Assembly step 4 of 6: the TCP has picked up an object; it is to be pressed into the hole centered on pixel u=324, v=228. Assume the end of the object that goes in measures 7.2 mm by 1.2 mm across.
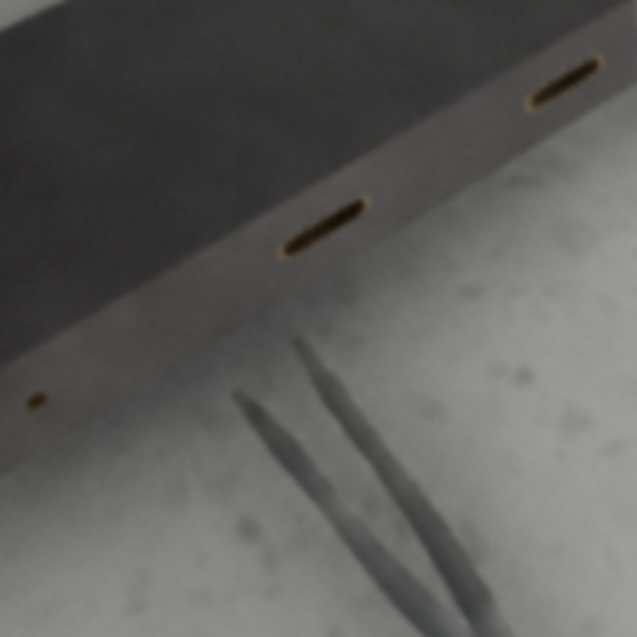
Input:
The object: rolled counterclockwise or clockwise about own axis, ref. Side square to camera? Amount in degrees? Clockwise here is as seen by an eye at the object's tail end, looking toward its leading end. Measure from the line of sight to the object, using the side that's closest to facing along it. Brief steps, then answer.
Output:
Across its leading end, its midline runs from (231, 396) to (300, 334)
Square to the camera, that would run from (229, 394) to (302, 336)
So it's rolled about 5° counterclockwise
Final answer: Counterclockwise, 5°
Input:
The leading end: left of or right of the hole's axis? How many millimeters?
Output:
Left, 10.2 mm
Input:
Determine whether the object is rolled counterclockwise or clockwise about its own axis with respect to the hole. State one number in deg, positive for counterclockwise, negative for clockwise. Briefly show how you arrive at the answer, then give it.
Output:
Across its leading end, its midline runs from (231, 396) to (300, 334)
Matched to the hole, that would run from (227, 390) to (304, 340)
So it's rolled about 17° counterclockwise
Final answer: 17
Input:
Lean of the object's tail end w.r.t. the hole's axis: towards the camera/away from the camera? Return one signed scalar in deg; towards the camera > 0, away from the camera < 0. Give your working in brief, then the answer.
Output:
If it were straight, the object would be seen about 55° from end-on
It's seen about 57° from end-on
Its tail end leans 57 - 55 = 2° away from the camera, so its leading end points towards the camera
Final answer: -2
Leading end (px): (266, 365)
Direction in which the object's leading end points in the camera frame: [-0.62, -0.53, 0.58]
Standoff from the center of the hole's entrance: 6.5 mm
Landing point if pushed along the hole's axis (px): (225, 312)
